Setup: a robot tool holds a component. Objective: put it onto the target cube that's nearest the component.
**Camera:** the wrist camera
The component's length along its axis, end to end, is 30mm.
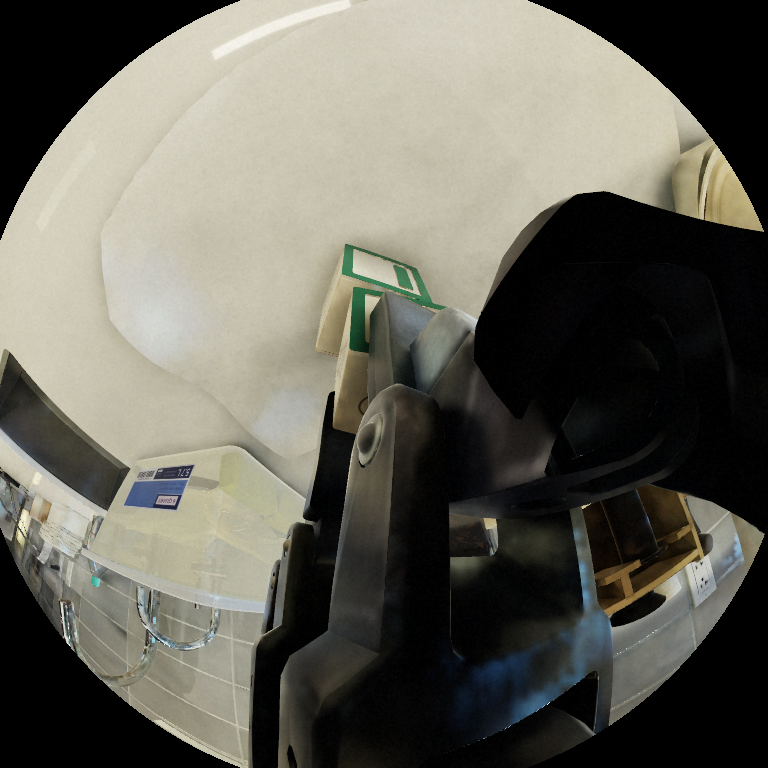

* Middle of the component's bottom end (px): (390, 337)
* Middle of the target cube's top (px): (371, 328)
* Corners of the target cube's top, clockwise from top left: (341, 273), (434, 305), (394, 371), (314, 351)
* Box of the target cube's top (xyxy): [314, 273, 434, 371]
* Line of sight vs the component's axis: 35.0°
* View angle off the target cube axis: 34.7°
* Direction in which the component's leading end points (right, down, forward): [-0.06, -0.70, 0.72]
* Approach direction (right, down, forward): [-0.09, -0.72, 0.69]
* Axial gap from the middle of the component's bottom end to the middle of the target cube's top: 3 mm
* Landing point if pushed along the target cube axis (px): (389, 332)

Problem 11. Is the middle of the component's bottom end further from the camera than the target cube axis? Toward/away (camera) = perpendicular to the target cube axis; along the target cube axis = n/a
Yes

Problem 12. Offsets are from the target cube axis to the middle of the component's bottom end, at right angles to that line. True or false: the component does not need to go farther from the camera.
True

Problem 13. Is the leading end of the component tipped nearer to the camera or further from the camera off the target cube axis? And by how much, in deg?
Further, 1.9°

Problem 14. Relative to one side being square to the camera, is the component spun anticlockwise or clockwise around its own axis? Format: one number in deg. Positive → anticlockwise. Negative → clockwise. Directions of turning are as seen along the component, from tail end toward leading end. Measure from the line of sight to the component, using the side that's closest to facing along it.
-21.9

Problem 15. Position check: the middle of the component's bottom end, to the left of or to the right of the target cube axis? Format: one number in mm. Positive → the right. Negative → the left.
6

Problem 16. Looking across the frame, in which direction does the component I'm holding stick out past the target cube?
To the right.

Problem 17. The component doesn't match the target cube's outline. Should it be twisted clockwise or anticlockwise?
clockwise
